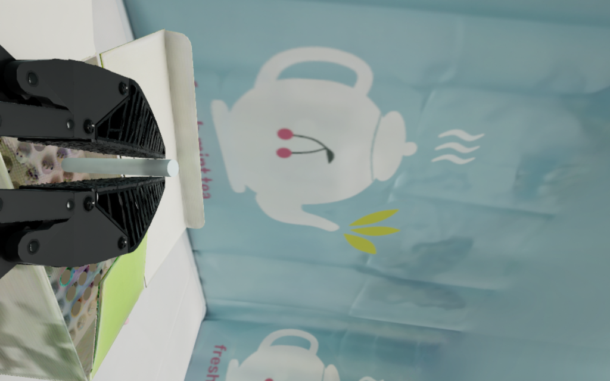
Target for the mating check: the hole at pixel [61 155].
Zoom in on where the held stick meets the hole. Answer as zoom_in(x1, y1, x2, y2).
zoom_in(40, 110, 140, 210)
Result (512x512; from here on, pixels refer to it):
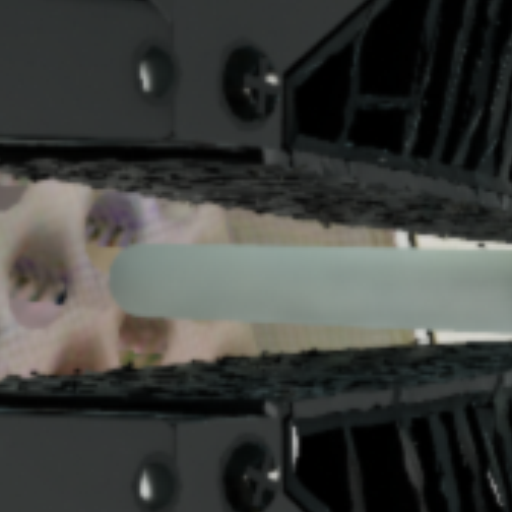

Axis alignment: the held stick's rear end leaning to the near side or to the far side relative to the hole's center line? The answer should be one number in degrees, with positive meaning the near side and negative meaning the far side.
18

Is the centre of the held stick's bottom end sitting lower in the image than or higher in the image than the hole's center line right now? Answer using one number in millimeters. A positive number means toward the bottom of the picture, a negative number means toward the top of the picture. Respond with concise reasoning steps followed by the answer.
Leading end at (139, 280), hole at (111, 232)
Gap along the axis ≈ 3.7 mm
Pushed straight in, it lands at (105, 276)
Its miss has a component of 44.2 px toward the bottom of the picture
Scale that way ≈ 9.31 px/mm
Offset = 44.2 / 9.31 = 4.7 mm
Final answer: 4.7

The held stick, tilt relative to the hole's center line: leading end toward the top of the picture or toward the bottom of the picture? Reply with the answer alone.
down

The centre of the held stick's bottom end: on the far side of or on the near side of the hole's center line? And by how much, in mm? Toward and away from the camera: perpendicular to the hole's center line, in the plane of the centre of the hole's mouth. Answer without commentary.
near side, 0.2 mm

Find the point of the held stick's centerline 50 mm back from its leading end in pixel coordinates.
(509, 292)

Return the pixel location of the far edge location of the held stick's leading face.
(172, 282)

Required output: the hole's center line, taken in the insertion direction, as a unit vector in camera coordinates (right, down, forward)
[-0.99, -0.11, 0.02]

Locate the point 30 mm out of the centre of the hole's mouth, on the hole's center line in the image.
(385, 262)

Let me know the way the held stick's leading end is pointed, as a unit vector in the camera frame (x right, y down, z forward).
[-0.94, -0.05, 0.34]

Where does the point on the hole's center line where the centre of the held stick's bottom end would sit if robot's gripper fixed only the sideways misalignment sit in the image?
(144, 236)
